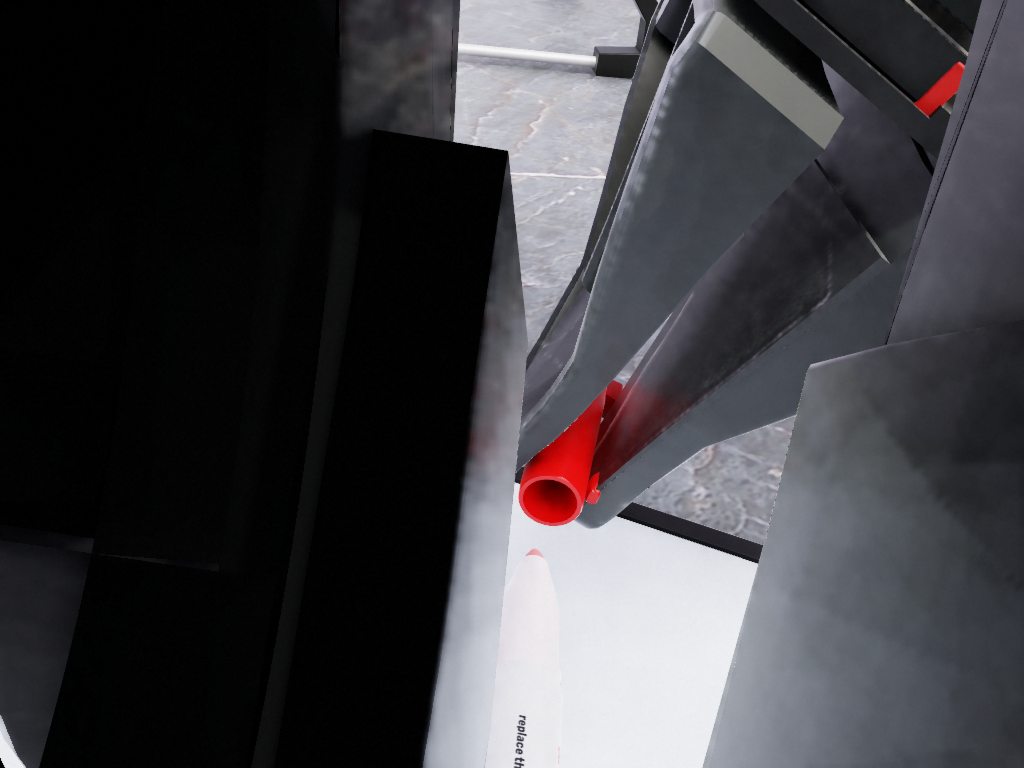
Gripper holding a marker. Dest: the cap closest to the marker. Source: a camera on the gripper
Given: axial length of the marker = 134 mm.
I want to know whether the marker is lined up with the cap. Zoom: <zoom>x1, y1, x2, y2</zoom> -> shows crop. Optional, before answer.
<zoom>340, 388, 720, 768</zoom>
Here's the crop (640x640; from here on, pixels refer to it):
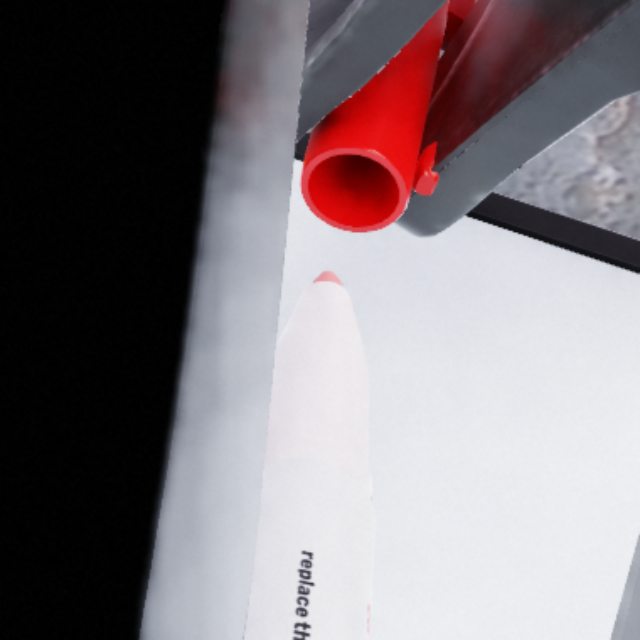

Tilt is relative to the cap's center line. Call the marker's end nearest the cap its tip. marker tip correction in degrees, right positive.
4

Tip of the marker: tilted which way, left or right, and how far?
4° to the left

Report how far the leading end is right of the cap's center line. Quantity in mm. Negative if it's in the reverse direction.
-0.4

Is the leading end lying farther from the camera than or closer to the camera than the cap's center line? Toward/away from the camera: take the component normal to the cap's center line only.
closer

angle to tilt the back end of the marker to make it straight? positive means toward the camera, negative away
-12°

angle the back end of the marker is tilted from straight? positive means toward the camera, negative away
+12°

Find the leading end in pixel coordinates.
(328, 276)

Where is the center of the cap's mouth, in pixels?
(353, 190)

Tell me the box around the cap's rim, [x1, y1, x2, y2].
[307, 153, 399, 226]

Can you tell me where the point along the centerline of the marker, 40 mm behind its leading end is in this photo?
(297, 585)

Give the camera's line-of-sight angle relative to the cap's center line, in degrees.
40°

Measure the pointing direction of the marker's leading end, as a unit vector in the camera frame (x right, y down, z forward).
[0.07, -0.37, 0.93]

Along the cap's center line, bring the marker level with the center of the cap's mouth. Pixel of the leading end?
(353, 176)
